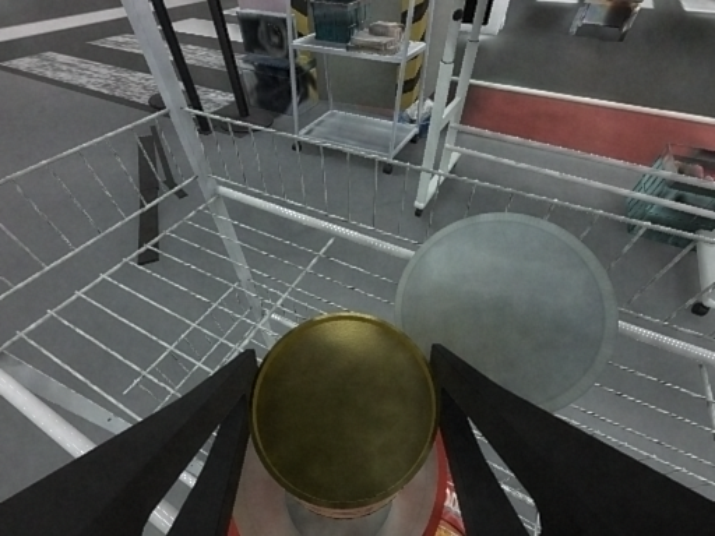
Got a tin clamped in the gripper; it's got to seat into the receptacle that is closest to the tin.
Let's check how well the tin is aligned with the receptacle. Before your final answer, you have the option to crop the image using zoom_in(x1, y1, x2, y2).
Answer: zoom_in(90, 156, 470, 536)
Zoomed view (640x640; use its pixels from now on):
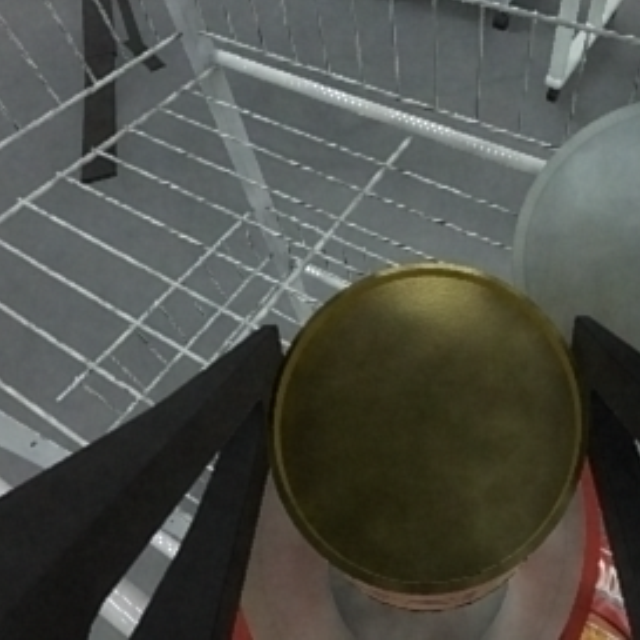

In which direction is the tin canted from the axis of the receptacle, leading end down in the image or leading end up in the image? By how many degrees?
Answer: 0 degrees

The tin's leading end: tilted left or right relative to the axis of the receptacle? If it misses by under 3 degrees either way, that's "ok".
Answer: ok

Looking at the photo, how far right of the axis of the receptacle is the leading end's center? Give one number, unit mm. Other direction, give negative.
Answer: 4.4

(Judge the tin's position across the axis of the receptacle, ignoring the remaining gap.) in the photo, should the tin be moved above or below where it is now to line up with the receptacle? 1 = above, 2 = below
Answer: 2

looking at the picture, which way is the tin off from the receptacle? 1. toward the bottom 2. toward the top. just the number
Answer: 2
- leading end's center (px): (430, 455)
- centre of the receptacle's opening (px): (412, 494)
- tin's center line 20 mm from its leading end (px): (429, 429)
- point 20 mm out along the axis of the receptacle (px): (408, 472)

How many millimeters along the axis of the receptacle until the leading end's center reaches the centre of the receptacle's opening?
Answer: Can't tell exactly when looking along the axis: probably 0 to 15 mm. A look from the side would help.
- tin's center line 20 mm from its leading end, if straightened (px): (428, 428)
